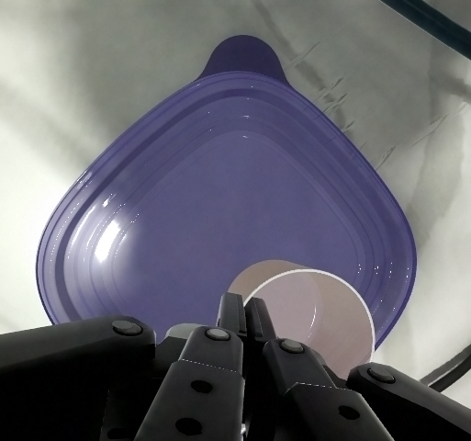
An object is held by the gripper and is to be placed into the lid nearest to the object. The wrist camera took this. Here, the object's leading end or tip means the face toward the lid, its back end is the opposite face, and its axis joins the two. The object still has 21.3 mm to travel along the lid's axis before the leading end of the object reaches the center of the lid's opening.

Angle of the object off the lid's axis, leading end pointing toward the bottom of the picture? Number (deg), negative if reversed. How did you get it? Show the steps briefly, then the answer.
Leading end at [272, 309]
30 mm back along its center line: [290, 328]
If it were straight, that would be at [292, 331]
The difference has a component of 3.5 px toward the top of the picture
At about 2.71 px/mm, that's 3.5 / 2.71 = 1.3 mm
Its back end leans asin(1.3 / 30) = 2° that way, so its leading end points toward the bottom of the picture
Final answer: 2
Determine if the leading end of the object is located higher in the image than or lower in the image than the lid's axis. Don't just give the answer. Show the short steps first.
Leading end at [272, 309], lid at [244, 269]
Gap along the axis ≈ 21.3 mm
Pushed straight in, it lands at [261, 297]
Its miss has a component of 28.4 px toward the bottom of the picture
Scale that way ≈ 2.02 px/mm
Offset = 28.4 / 2.02 = 14.1 mm
Final answer: Lower
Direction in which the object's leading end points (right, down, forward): [-0.16, -0.01, 0.99]
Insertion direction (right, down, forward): [-0.19, -0.05, 0.98]
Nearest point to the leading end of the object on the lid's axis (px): [253, 278]
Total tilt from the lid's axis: 3°
